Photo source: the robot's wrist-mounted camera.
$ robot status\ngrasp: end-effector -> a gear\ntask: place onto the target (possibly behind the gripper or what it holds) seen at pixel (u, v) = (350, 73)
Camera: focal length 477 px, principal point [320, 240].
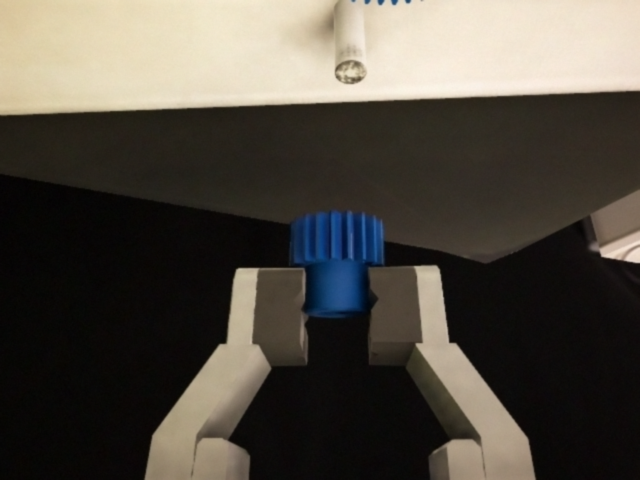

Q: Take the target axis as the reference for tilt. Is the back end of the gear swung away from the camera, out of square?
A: Yes
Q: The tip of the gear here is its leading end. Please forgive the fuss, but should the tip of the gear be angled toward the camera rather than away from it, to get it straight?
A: No
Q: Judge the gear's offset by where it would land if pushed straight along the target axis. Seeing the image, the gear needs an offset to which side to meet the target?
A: The right
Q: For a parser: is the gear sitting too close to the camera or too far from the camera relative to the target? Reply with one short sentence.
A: It is too far from the camera.
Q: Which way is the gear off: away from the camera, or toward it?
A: away
